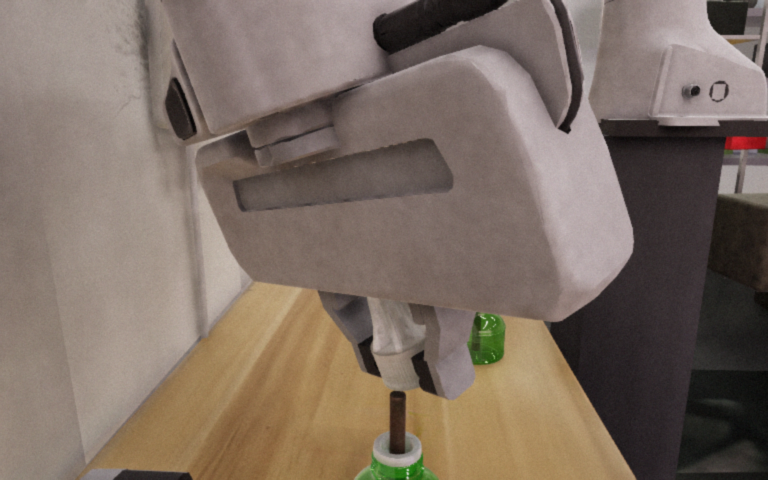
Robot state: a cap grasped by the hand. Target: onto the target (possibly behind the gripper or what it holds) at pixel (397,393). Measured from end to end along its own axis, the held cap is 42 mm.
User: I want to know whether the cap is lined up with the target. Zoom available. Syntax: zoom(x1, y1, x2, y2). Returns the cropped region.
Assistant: zoom(360, 270, 490, 400)
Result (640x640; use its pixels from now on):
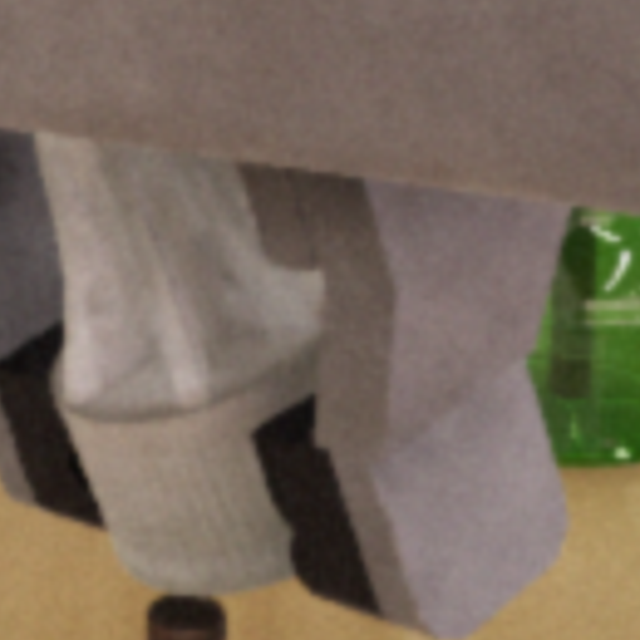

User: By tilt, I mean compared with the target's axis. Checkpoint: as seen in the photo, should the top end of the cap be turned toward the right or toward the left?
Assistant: right

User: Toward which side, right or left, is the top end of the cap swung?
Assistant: left

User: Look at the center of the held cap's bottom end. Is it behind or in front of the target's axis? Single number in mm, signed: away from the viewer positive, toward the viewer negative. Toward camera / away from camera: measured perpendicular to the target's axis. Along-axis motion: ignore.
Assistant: +4.6

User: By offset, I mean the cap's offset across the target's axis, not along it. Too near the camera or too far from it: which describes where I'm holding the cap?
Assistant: Too far from it.

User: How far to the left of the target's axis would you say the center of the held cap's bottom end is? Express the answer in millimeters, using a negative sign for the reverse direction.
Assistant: -7.1

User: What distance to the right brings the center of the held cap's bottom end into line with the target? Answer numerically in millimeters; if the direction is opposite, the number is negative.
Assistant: -7.1

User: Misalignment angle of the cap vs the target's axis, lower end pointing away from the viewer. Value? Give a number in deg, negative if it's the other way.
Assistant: +4

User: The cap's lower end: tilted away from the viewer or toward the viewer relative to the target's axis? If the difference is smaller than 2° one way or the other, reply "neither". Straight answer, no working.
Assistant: Away
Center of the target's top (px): [186, 610]
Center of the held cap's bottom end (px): [270, 493]
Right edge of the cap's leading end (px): [428, 444]
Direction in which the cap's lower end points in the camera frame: [0.36, 0.89, 0.27]
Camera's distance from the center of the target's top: 24.1 cm
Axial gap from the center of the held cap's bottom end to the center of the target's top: 8.8 mm
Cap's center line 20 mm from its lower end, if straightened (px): [274, 278]
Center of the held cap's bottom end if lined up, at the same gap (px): [187, 516]
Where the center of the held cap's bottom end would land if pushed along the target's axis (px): [269, 585]
